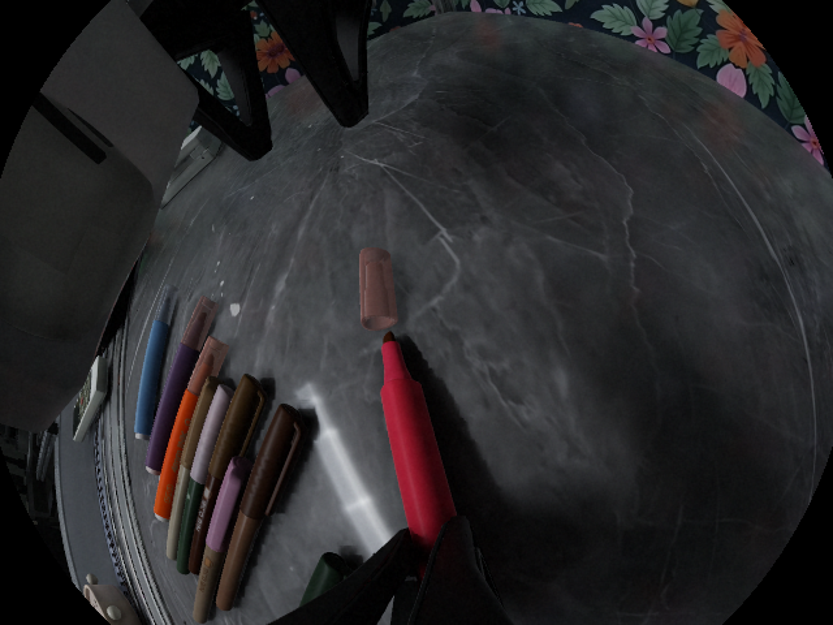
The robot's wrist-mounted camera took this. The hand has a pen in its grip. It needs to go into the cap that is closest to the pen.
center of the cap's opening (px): [378, 323]
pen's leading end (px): [388, 331]
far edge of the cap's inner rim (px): [378, 328]
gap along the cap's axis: 4.2 mm
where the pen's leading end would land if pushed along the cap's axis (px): [387, 322]
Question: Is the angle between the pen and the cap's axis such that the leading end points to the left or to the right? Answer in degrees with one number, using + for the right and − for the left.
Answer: -5
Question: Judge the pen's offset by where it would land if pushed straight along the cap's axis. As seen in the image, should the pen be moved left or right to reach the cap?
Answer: Left
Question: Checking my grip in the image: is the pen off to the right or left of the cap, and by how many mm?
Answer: Right, 3.9 mm
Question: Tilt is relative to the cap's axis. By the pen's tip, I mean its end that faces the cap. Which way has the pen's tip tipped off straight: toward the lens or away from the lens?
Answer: Away from the lens, by 14°.
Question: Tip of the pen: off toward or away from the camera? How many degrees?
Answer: Away, 14°
